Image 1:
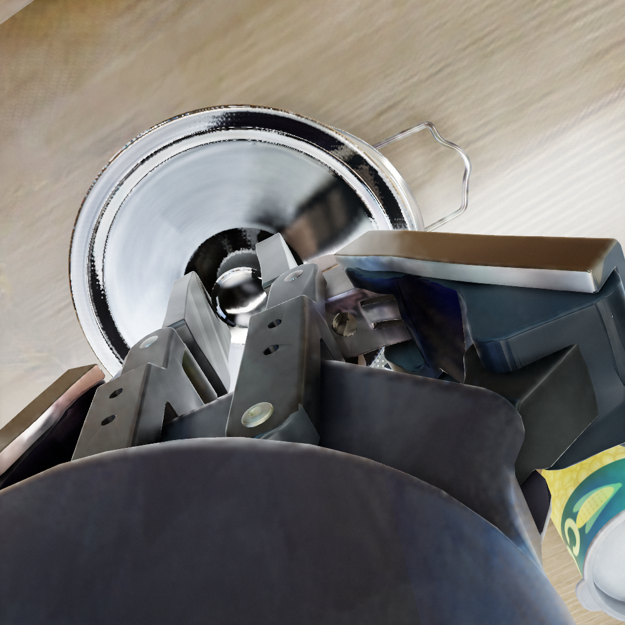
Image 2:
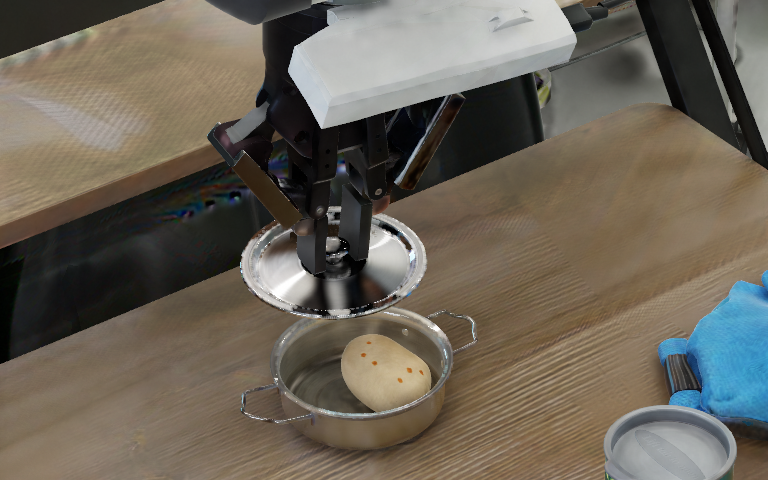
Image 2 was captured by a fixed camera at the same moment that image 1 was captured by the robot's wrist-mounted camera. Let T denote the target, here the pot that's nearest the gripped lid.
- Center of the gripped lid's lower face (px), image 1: [247, 283]
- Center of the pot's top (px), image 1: [292, 259]
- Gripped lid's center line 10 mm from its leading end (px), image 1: [244, 296]
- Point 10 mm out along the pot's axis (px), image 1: [292, 268]
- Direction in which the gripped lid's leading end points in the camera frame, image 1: [-0.03, -0.38, 0.92]
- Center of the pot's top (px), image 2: [361, 358]
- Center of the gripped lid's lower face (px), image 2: [333, 265]
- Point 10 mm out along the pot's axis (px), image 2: [360, 343]
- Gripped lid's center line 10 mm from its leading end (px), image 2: [333, 250]
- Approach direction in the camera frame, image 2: [0.03, 0.82, 0.58]
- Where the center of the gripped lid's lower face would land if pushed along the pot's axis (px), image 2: [337, 348]
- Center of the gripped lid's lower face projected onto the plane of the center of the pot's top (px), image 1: [257, 232]
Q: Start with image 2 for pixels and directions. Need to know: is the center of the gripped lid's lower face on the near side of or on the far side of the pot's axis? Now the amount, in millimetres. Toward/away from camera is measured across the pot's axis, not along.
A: Far side, 9.8 mm
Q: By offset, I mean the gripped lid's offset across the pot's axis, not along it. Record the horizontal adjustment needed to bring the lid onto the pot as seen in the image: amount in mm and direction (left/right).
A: 12.6 mm right
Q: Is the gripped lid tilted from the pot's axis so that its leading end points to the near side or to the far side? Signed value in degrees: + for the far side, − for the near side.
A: +0.8
